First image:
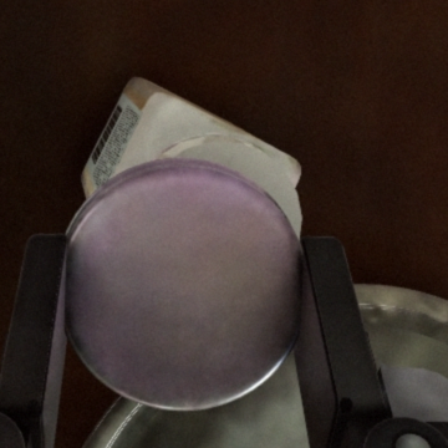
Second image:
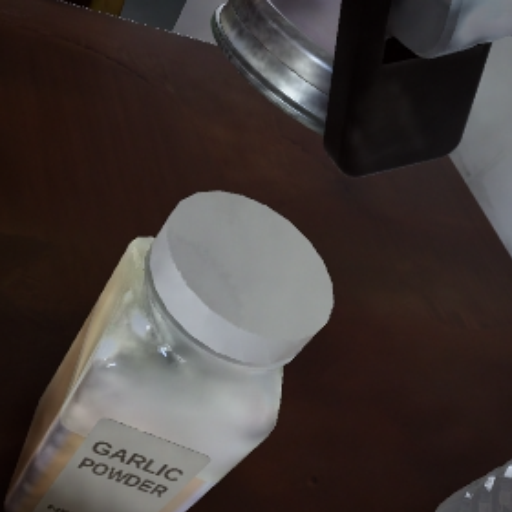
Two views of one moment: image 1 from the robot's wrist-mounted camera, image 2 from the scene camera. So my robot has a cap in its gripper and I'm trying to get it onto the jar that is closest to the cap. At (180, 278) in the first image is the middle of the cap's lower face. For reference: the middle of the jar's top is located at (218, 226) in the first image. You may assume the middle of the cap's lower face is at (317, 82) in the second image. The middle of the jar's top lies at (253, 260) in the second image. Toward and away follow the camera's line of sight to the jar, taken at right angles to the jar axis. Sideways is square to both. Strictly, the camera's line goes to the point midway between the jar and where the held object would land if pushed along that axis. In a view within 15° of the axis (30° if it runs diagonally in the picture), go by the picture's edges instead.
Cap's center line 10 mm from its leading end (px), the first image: (184, 292)
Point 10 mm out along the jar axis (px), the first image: (228, 237)
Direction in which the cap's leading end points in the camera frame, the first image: [-0.07, -0.14, 0.99]
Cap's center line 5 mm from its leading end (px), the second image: (332, 59)
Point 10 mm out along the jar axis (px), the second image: (278, 228)
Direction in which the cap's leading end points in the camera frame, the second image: [-0.47, 0.66, 0.58]
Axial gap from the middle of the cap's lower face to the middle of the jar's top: 34.1 mm
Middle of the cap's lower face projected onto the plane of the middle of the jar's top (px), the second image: (229, 208)
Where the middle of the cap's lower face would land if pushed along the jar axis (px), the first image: (156, 231)
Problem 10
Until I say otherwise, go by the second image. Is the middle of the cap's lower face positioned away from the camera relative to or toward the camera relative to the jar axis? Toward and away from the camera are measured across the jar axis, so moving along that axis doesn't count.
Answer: Away
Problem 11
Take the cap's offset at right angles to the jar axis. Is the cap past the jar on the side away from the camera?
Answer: Yes
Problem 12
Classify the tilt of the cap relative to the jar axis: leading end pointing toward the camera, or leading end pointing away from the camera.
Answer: Toward
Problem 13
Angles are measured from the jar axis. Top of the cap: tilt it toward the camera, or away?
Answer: Toward
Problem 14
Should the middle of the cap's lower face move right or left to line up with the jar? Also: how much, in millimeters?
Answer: 10.5 mm right
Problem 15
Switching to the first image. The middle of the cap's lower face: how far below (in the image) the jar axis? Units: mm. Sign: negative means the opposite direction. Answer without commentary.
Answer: +0.7
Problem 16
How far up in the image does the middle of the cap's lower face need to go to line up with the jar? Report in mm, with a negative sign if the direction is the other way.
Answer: +0.7
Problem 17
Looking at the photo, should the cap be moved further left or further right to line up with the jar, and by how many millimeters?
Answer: Further right, 14.1 mm
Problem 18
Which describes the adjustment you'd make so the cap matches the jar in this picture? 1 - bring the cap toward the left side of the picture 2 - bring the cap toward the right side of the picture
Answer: 2
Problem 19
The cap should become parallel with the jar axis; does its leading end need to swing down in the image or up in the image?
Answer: Up
